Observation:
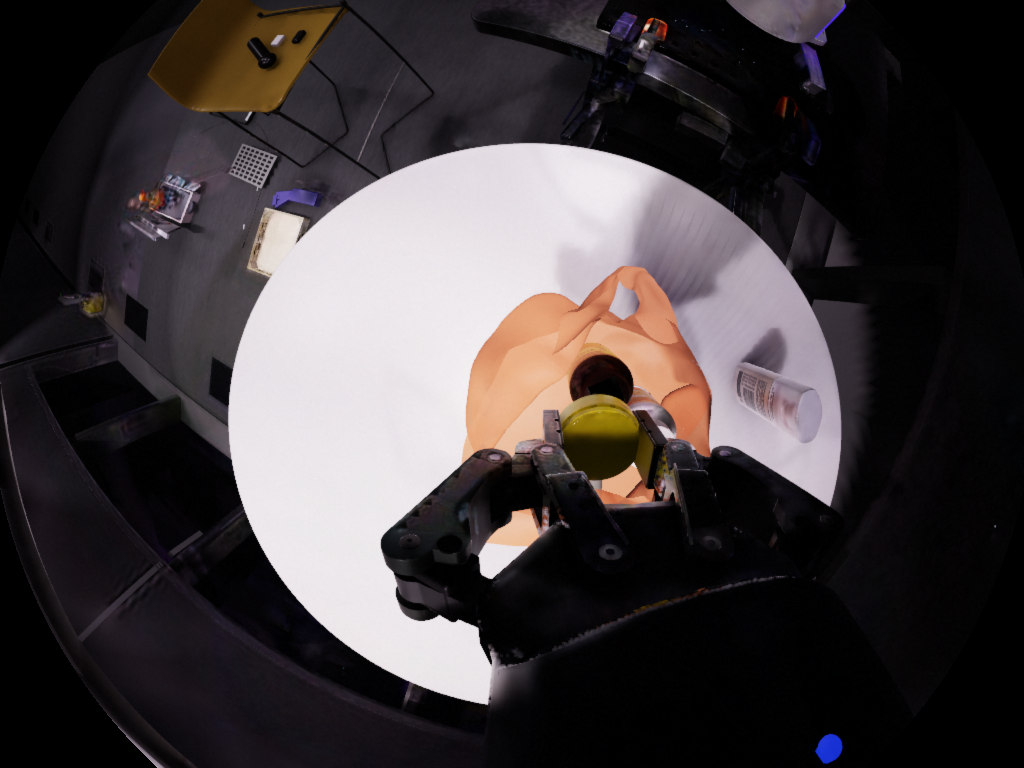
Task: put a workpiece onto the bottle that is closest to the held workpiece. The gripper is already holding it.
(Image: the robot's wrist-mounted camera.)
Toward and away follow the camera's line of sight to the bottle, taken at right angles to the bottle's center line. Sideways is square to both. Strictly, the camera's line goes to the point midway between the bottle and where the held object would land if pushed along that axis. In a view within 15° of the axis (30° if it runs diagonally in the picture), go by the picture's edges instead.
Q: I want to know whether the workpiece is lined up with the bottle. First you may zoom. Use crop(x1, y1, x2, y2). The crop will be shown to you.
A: crop(510, 340, 680, 510)
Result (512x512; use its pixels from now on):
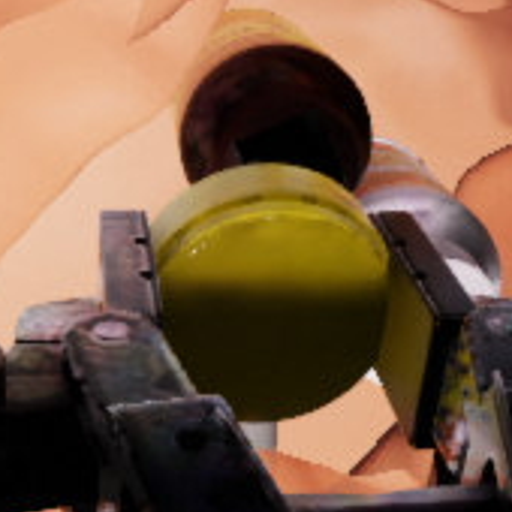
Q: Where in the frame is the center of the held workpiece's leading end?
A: (257, 275)
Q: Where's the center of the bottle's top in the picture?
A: (292, 169)
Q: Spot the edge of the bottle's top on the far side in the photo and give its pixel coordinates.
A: (317, 229)
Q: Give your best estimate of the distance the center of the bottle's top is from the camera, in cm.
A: 25.0 cm
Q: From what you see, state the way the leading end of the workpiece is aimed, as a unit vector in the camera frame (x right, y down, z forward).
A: [0.05, -0.43, 0.90]
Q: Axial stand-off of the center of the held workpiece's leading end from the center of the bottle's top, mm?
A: 77 mm
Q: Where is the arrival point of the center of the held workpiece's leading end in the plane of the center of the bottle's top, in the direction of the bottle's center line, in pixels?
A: (219, 155)
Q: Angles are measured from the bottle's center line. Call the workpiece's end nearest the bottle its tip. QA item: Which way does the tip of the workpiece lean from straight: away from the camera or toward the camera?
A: The tip leans 12° toward the camera.
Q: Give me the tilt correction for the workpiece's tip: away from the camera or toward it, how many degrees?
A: Away from the camera, 12°
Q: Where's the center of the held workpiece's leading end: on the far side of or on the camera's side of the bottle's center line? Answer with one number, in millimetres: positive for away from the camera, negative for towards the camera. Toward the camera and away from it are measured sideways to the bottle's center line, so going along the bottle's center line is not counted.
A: -10
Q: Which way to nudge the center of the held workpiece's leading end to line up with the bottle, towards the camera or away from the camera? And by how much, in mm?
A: 10 mm away
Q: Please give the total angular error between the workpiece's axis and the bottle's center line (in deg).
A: 12
